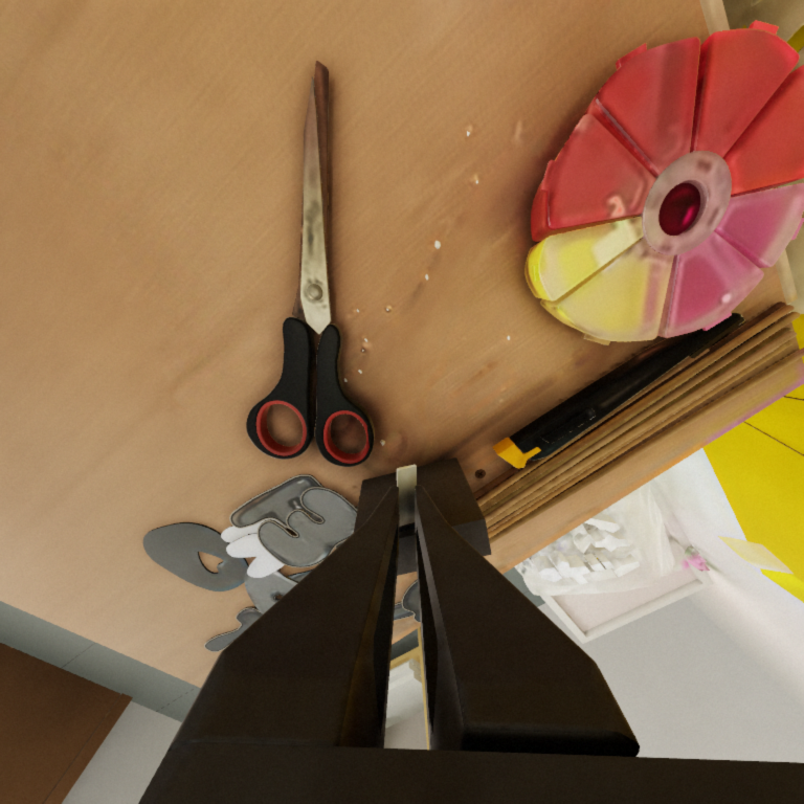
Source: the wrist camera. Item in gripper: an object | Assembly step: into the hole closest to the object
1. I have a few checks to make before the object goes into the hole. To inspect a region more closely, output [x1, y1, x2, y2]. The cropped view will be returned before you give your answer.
[360, 440, 470, 550]
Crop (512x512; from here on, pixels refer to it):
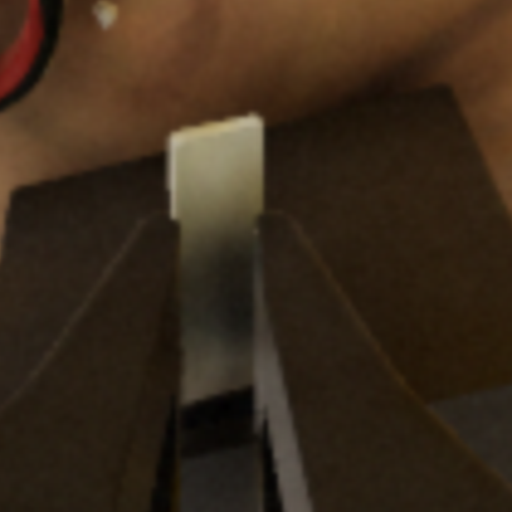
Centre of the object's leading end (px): (218, 389)
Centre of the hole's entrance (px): (217, 411)
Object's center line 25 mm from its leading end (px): (215, 173)
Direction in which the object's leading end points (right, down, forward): [0.02, 0.93, 0.35]
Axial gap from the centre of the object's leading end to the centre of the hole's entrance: 2.6 mm
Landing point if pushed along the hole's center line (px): (225, 409)
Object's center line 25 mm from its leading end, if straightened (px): (149, 177)
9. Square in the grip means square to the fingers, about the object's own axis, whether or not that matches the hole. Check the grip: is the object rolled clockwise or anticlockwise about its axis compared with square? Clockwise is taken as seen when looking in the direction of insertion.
Anticlockwise
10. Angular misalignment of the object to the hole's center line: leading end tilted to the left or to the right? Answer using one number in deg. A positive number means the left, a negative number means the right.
13
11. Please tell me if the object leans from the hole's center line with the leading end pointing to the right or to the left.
Left
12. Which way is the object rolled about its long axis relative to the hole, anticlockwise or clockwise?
Anticlockwise
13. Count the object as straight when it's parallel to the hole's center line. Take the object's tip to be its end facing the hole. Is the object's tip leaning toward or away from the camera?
It's leaning away from the camera.
